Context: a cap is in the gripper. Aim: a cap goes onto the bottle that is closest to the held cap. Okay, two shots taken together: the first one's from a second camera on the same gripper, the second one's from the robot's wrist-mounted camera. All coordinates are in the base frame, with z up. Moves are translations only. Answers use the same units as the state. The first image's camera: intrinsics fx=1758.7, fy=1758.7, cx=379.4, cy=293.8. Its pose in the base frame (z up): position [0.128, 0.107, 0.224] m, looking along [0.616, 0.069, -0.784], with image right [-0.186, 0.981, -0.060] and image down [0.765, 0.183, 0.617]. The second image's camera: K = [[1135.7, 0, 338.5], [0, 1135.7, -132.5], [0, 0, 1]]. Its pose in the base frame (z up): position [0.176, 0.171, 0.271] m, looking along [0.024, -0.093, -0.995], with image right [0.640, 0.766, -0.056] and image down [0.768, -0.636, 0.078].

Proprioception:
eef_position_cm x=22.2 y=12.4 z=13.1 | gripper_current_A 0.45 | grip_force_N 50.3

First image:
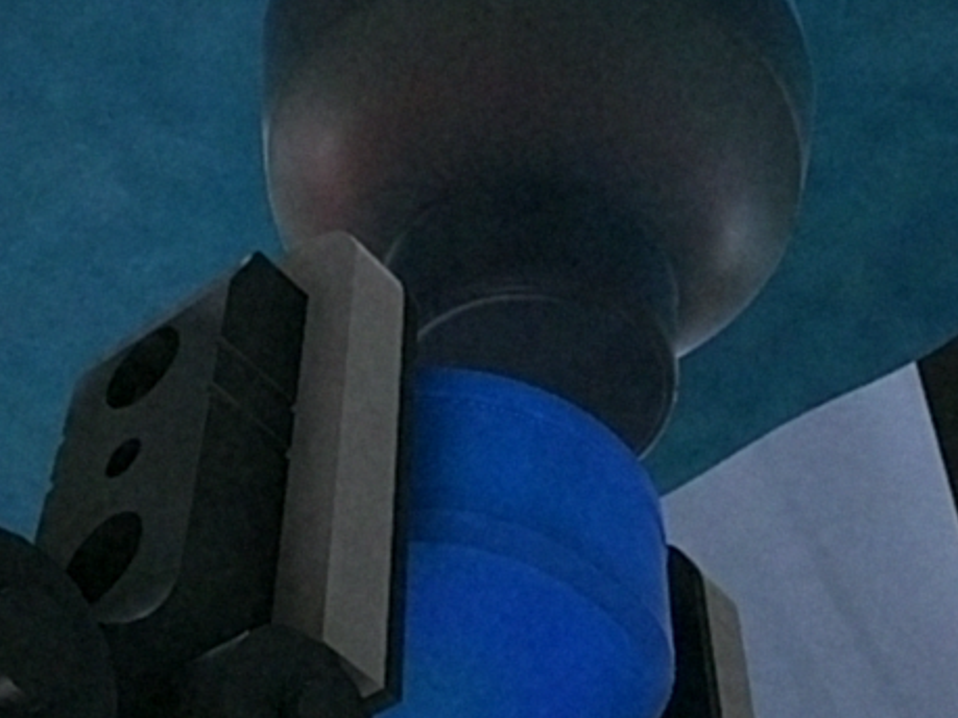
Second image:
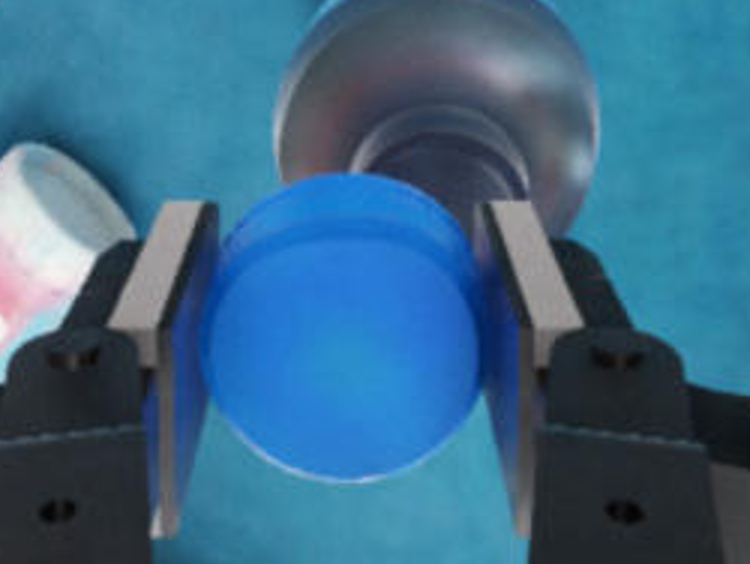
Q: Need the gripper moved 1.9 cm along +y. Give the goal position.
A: x=22.2 y=14.3 z=13.1
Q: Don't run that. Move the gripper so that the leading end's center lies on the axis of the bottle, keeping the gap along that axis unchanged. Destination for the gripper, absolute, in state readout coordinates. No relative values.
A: x=23.2 y=13.3 z=13.1
